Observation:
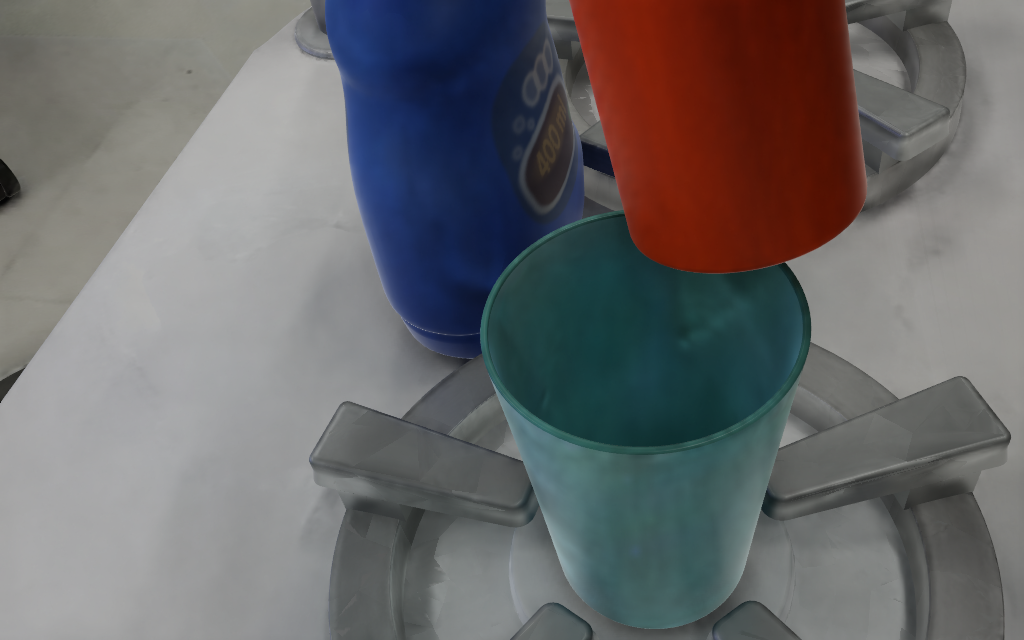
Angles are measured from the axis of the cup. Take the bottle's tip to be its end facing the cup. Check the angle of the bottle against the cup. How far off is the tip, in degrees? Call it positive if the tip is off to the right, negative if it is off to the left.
+11°
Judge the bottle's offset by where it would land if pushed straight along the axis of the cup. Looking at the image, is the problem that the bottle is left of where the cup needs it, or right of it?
It's right of it.
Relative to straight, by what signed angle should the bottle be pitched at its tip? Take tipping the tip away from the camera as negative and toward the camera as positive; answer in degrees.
-12°
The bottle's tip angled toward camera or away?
toward
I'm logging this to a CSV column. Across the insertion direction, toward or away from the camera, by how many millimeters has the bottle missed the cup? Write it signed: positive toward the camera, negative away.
-15
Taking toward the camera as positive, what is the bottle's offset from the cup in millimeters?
-15 mm
